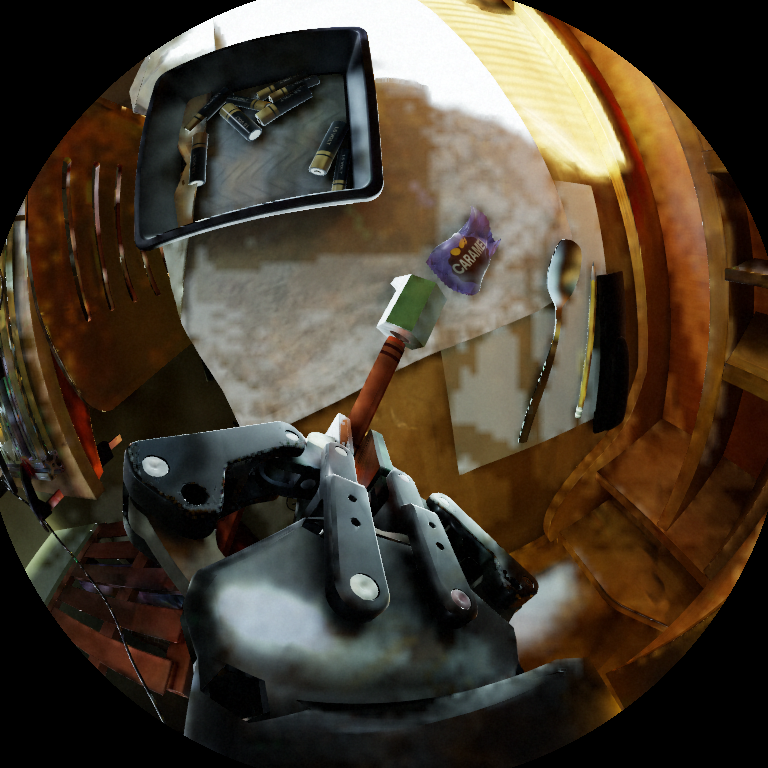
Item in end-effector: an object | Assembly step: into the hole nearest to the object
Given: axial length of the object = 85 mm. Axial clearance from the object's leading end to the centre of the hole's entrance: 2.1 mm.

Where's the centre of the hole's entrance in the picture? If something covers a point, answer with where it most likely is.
(399, 336)
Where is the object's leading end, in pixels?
(397, 340)
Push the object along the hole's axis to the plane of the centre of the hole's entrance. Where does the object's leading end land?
(399, 337)
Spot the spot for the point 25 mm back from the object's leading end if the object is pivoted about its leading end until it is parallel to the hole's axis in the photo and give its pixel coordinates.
(377, 379)
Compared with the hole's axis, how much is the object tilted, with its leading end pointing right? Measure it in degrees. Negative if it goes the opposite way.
-1
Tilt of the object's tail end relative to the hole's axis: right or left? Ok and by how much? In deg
right, 1°
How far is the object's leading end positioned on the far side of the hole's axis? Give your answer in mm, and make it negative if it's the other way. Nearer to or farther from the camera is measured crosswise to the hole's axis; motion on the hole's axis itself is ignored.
1.6
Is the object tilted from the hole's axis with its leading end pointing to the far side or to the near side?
far side
